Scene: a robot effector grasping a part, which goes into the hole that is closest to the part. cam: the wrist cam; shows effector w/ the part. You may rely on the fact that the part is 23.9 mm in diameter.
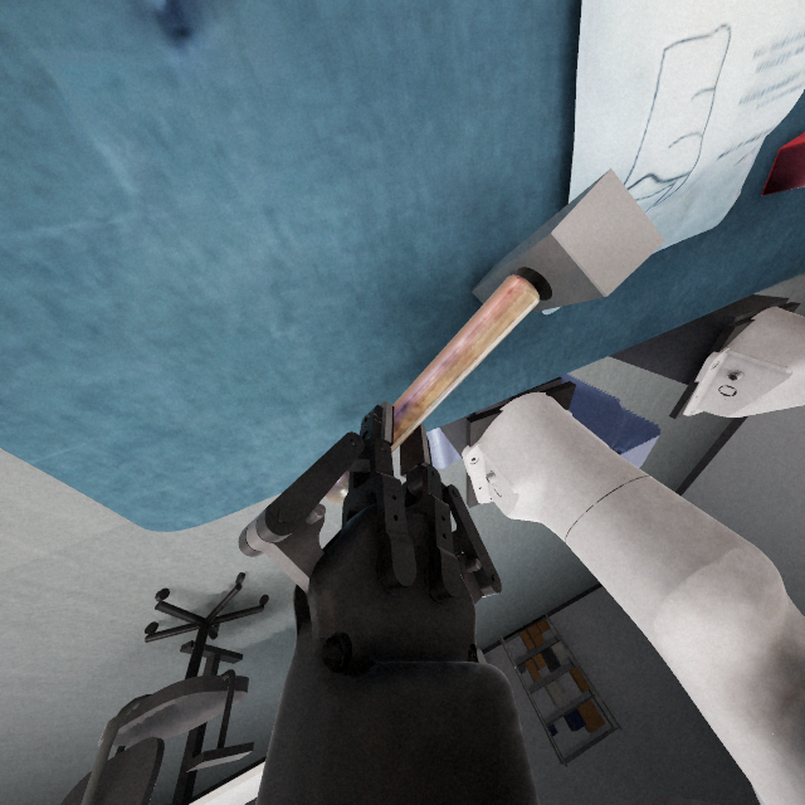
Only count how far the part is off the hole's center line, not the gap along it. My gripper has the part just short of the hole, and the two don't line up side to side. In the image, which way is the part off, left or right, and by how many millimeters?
Left, 2.2 mm
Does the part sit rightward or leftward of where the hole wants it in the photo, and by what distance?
Leftward, 2.2 mm
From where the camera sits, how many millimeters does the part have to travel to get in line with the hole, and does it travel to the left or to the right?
2.2 mm, to the right
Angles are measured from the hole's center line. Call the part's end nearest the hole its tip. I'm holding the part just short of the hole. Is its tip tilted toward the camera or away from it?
Toward the camera.
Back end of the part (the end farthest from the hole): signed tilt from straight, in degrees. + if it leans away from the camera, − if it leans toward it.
5.3°
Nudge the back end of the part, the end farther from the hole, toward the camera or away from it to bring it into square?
Toward the camera
